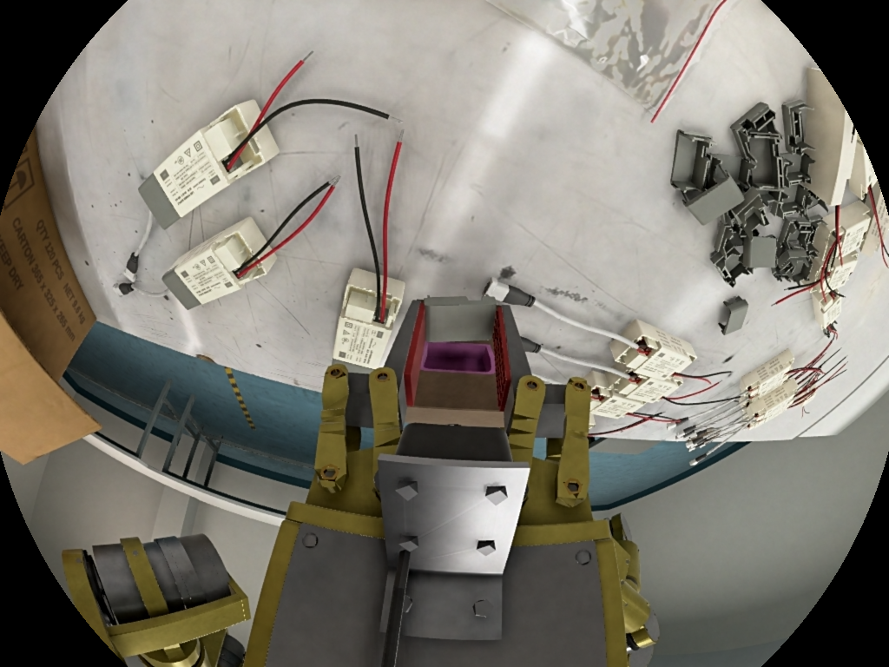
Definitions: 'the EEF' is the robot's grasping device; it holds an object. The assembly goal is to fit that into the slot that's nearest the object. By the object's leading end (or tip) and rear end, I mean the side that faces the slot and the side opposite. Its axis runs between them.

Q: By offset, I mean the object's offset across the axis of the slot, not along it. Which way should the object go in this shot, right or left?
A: It should go right.
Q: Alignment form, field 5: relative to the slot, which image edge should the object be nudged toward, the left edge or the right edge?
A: Right edge
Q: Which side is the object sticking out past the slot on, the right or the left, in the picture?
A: left
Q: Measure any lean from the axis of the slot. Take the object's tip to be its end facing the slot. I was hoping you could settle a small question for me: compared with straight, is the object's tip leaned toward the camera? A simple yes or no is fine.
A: Yes
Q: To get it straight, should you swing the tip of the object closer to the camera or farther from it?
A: farther
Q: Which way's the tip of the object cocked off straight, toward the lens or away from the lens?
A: Toward
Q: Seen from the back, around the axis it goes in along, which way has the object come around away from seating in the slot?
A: Counterclockwise
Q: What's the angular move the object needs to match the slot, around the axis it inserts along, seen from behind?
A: 5.2 degrees clockwise
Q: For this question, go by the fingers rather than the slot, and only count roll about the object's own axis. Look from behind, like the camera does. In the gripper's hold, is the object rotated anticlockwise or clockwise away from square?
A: It's rotated anticlockwise by 8.3 degrees.
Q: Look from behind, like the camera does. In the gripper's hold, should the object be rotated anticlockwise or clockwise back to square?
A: It should be rotated clockwise by 8.3 degrees.
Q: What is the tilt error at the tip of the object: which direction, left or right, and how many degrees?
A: Right, 5.0°
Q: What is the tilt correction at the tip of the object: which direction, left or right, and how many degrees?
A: Left, 5.0°
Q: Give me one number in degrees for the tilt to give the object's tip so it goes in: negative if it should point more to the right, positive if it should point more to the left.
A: +5.0°
